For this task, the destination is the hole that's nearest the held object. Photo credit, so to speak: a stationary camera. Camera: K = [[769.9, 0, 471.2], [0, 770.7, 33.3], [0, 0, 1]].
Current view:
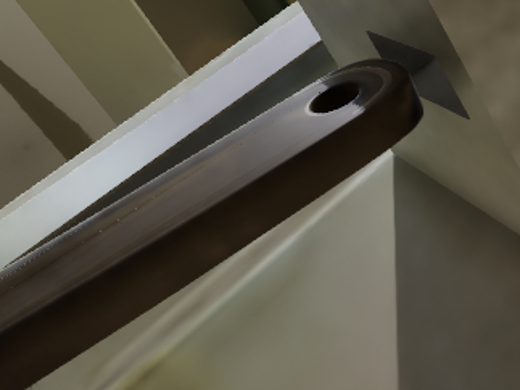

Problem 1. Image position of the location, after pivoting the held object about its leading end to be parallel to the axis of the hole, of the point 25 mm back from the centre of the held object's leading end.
[287, 170]
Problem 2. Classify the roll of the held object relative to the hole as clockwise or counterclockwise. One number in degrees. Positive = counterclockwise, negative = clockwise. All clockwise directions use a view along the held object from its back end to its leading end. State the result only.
-1
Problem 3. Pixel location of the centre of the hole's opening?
[414, 72]
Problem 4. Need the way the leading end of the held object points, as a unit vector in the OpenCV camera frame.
[0.78, -0.48, 0.41]
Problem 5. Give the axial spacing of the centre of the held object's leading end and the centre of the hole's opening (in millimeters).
2.2
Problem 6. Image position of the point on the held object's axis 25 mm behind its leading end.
[279, 157]
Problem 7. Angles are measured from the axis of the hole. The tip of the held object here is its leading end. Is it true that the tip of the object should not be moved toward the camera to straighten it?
No
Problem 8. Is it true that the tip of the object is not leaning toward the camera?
Yes
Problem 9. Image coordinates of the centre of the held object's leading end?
[405, 79]
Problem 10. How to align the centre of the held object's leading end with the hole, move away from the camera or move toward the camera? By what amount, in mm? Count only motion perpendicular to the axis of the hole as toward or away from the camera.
0.3 mm away
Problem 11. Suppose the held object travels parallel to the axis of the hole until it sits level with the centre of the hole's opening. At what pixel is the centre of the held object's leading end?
[414, 72]
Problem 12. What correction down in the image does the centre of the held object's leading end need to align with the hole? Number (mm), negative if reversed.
0.0
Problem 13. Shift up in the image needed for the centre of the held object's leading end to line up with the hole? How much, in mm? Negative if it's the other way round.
0.0
